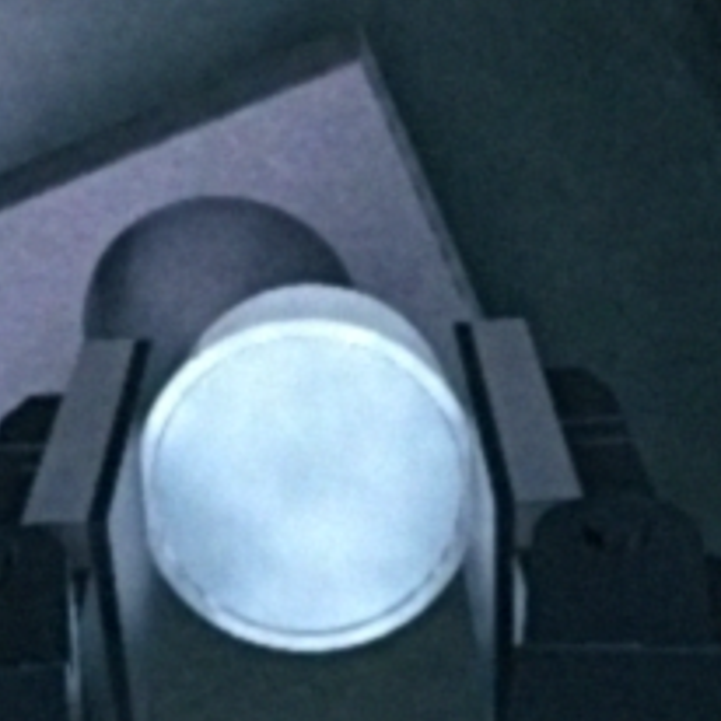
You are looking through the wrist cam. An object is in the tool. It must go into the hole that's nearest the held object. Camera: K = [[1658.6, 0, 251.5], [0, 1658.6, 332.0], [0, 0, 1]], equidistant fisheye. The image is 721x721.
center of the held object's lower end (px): (312, 420)
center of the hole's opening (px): (220, 327)
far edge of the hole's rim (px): (212, 450)
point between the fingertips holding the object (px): (308, 452)
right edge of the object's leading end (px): (450, 431)
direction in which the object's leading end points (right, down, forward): [0.05, -0.20, 0.98]
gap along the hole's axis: 0.0398 m
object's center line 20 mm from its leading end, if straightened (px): (310, 521)
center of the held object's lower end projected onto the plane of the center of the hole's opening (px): (313, 272)
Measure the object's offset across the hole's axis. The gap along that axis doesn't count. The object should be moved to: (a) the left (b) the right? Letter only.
a
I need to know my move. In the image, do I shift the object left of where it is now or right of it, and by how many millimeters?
Left of it, 10.9 mm
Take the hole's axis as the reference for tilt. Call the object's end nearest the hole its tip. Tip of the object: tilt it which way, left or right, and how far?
2° to the left
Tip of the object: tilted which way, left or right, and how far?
2° to the right
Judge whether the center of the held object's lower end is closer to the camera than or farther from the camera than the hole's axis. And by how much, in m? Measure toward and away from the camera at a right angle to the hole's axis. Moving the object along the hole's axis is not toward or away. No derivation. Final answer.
closer, 0.0083 m
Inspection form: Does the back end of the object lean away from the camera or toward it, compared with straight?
The back end leans 12° toward the camera.
